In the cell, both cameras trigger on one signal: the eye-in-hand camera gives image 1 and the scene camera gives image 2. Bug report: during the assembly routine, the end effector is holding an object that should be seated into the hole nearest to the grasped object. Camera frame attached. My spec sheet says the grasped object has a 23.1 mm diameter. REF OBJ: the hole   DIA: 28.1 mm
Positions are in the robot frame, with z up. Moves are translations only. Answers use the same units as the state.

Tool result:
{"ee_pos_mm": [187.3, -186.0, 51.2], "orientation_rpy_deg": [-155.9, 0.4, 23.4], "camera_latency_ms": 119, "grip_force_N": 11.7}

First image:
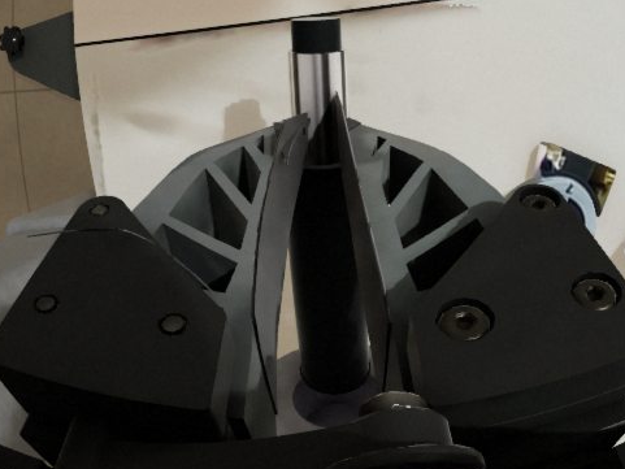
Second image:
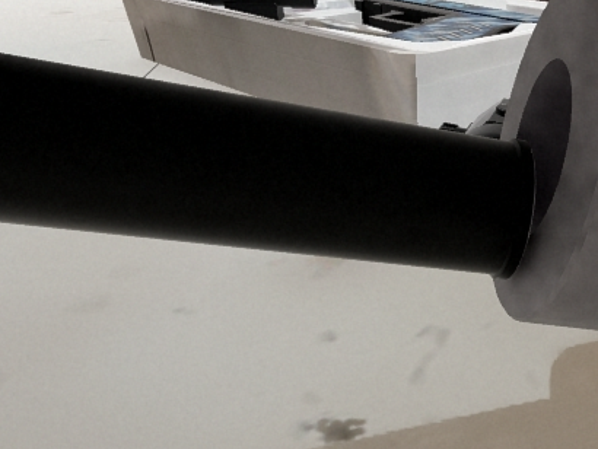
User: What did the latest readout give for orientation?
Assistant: [-155.9, 0.4, 23.4]
